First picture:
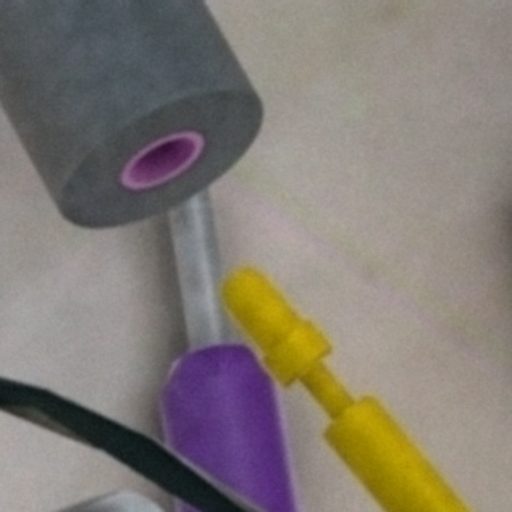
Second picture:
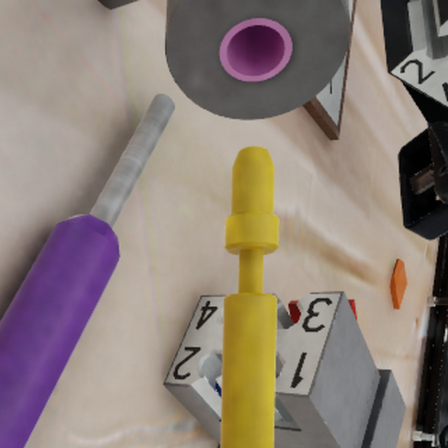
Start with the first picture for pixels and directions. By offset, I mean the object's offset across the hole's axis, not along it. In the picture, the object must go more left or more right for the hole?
More left

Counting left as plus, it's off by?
-1 mm

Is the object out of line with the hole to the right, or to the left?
right

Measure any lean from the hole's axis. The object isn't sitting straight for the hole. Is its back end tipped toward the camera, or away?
Away

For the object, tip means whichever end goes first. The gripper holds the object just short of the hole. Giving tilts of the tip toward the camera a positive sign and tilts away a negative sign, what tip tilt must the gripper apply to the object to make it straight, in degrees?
-17.3°

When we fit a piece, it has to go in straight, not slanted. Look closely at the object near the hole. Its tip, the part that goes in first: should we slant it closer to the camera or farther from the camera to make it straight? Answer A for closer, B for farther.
B

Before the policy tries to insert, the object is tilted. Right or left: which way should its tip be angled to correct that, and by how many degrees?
Right, 10.3 degrees

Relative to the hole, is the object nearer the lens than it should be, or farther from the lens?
Farther

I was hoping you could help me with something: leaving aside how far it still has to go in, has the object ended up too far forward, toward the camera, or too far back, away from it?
back
